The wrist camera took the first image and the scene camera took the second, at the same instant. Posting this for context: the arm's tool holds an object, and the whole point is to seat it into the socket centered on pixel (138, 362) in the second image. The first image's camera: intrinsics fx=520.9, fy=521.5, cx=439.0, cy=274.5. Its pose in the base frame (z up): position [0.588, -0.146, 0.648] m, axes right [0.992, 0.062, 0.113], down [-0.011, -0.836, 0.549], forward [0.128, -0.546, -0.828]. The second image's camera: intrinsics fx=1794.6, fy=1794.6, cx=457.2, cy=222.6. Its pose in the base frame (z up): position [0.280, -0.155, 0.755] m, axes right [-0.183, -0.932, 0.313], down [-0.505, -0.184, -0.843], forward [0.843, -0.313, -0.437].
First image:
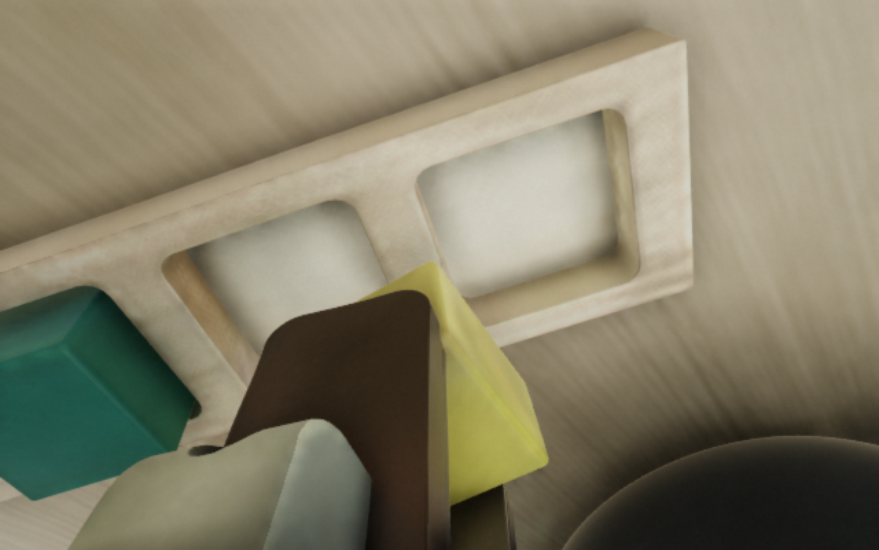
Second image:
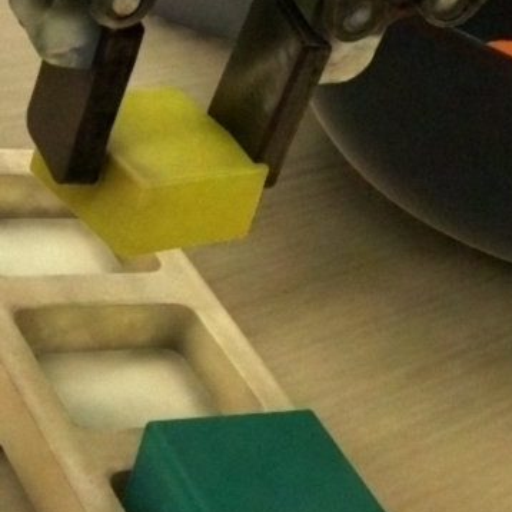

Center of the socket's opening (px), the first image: (296, 309)
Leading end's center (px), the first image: (399, 368)
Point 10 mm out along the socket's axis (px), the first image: (290, 341)
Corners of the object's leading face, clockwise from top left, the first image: (258, 352), (433, 255), (526, 382), (374, 453)
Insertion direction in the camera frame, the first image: [-0.11, -0.55, 0.83]
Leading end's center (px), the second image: (138, 204)
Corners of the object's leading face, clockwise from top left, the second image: (25, 170), (154, 154), (248, 238), (120, 261)
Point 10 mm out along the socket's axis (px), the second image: (150, 320)
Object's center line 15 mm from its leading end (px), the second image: (157, 140)
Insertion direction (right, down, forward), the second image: [-0.31, 0.84, 0.44]
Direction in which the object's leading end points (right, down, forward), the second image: [-0.34, 0.83, 0.45]
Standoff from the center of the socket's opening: 23.6 mm
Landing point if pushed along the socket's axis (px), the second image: (110, 303)
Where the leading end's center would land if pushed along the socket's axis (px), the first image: (394, 287)
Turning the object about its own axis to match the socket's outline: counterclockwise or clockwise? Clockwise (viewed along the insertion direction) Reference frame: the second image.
Clockwise
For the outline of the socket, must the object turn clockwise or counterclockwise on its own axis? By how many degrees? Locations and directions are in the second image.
Clockwise, 14°
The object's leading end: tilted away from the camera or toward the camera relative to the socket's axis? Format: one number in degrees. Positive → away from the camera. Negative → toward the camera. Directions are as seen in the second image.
1
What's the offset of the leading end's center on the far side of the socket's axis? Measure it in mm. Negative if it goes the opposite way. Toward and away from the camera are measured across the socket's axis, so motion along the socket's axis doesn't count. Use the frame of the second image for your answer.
18.6
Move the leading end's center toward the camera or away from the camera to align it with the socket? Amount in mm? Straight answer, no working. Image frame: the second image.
Toward, 18.6 mm
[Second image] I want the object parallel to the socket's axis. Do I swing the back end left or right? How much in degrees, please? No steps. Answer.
Left, 1°
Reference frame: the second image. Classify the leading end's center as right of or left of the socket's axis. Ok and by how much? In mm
Left, 8.5 mm
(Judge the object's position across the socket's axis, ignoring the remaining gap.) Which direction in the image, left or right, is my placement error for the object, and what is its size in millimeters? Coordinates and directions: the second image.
Left, 8.5 mm
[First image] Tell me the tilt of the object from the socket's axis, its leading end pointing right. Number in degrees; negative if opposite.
1
